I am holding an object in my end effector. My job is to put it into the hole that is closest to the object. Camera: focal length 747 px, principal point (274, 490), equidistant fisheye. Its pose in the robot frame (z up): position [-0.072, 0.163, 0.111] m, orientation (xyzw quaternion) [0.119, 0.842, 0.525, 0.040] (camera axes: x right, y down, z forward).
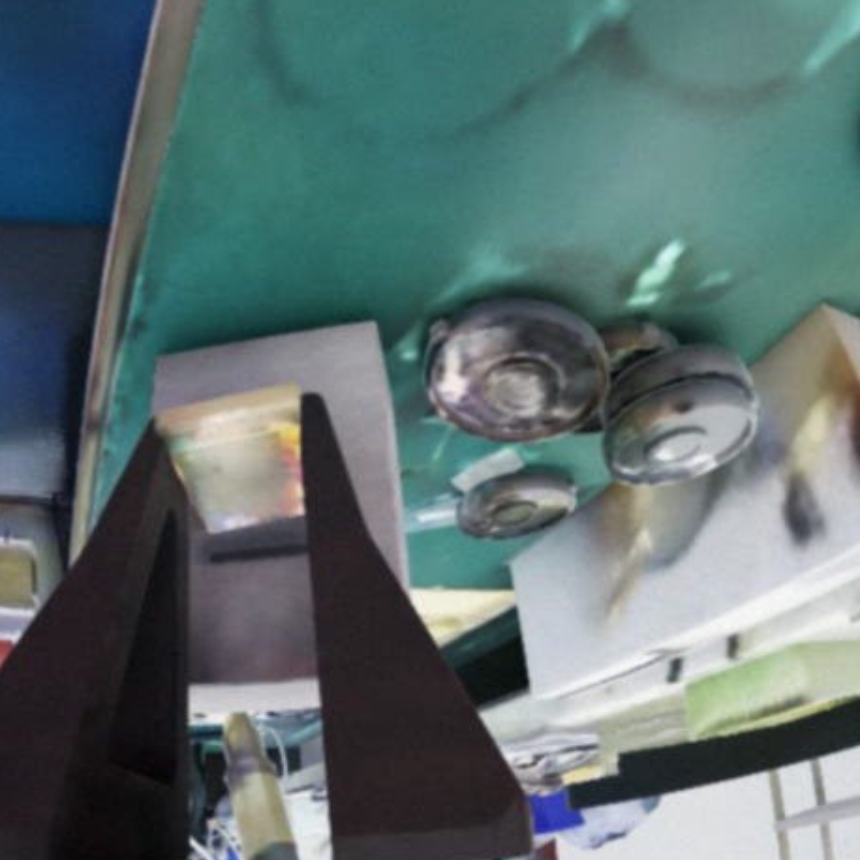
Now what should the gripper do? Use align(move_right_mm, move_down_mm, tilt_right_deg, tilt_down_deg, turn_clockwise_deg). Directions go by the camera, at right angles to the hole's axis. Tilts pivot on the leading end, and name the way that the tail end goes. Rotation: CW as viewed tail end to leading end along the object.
align(-5.0, 2.7, -3, 8, 7)
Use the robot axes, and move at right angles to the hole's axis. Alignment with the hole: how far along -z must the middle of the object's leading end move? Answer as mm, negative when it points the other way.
-2.4
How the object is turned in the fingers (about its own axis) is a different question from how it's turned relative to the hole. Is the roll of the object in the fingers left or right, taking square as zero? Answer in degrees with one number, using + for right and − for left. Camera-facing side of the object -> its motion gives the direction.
7
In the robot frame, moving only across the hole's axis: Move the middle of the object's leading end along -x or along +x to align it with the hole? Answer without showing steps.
+x
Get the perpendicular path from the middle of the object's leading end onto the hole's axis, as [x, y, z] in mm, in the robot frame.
[5.2, 0.0, 2.4]
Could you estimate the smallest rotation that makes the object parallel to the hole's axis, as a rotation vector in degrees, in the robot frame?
[-8, 0, 3]
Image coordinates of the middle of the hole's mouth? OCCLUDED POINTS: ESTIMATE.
(251, 541)
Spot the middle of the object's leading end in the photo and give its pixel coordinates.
(267, 514)
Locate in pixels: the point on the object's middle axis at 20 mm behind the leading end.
(243, 454)
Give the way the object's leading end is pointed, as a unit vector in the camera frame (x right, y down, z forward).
[0.19, 0.55, 0.81]
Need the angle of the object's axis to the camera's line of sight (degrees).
34
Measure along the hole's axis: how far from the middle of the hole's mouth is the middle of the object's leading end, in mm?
6.7 mm
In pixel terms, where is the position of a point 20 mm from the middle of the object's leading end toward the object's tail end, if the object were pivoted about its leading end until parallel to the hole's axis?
(237, 468)
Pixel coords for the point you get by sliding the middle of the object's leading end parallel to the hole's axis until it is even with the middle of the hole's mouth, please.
(275, 527)
